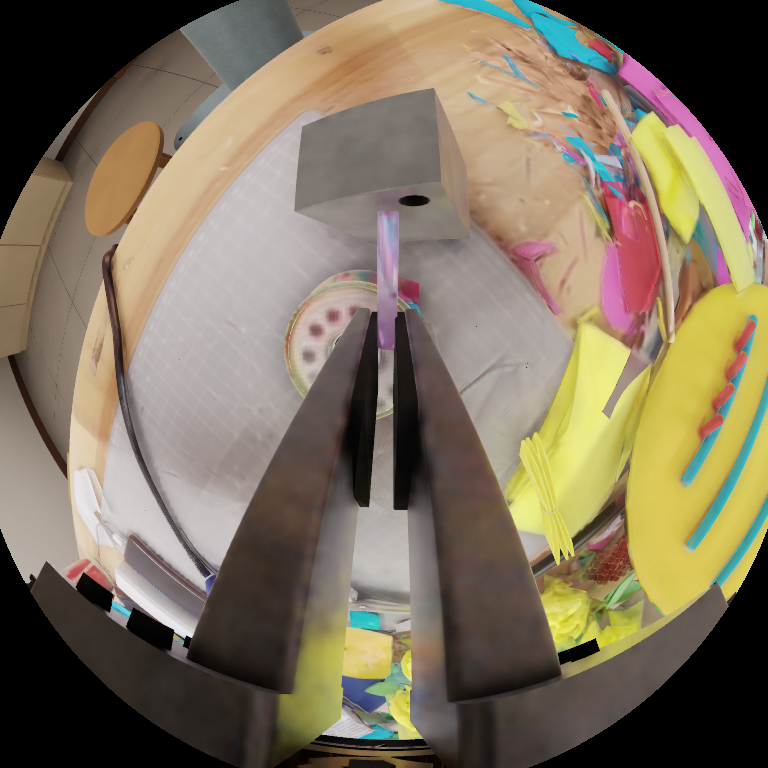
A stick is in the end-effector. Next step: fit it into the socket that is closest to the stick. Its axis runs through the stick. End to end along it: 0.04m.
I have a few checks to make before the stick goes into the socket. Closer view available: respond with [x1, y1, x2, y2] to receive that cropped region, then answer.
[320, 160, 470, 310]
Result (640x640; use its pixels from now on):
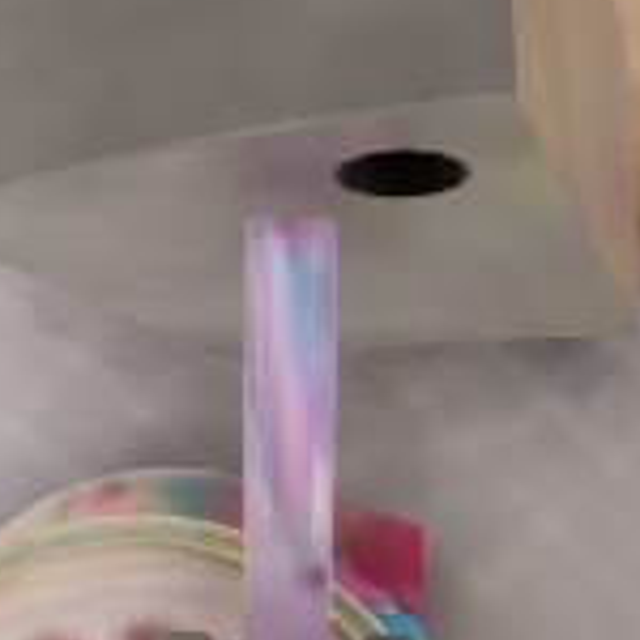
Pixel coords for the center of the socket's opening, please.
(401, 174)
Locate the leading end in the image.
(291, 219)
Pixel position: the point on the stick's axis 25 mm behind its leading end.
(288, 584)
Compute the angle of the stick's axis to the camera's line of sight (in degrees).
83 deg
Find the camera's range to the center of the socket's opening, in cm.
8.2 cm
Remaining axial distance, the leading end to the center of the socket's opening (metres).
0.0026 m
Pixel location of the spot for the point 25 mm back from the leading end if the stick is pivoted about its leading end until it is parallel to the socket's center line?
(291, 590)
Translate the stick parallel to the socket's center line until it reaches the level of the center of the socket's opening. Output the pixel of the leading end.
(291, 185)
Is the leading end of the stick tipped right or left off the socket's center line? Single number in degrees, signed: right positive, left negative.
1
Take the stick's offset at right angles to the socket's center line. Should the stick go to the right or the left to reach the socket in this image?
The right
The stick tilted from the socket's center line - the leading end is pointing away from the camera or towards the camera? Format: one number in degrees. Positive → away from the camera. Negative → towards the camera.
-14
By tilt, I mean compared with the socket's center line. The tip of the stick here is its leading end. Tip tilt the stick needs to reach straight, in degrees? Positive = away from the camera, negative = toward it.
+14°
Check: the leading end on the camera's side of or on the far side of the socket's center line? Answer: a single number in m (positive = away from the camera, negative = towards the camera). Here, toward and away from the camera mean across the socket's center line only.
0.0019
